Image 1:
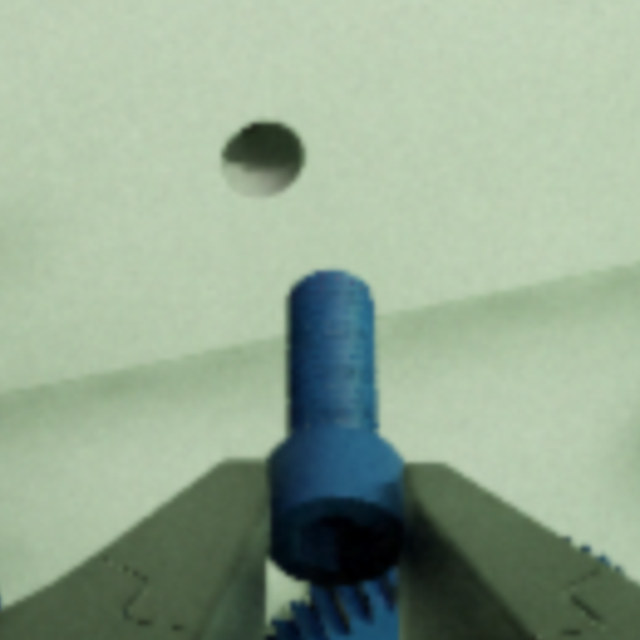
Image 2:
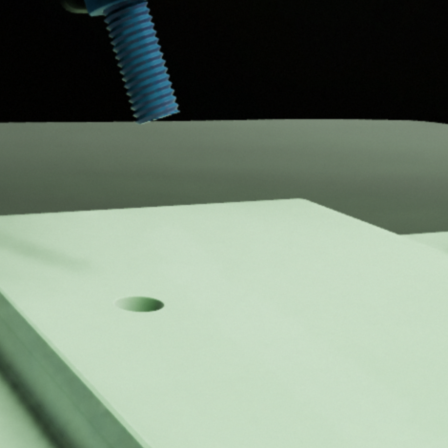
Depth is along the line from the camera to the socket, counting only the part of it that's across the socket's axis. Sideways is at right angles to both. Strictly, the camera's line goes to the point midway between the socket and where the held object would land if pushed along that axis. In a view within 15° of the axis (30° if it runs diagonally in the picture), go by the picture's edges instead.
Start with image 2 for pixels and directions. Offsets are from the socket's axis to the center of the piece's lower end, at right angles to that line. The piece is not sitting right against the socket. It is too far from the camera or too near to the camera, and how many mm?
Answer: Too far from the camera, by 2.8 mm.
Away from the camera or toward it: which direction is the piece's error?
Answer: Away from the camera.
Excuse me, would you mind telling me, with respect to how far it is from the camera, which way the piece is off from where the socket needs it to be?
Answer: Too far from the camera
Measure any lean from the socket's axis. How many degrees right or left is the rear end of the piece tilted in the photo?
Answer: 20° left.
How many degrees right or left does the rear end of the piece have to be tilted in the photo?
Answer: 20° right.
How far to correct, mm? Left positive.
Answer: 1.7 mm
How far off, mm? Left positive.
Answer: -1.7 mm
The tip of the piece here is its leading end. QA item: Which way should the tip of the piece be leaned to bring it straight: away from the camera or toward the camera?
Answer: The tip should be leaned 8° away from the camera.
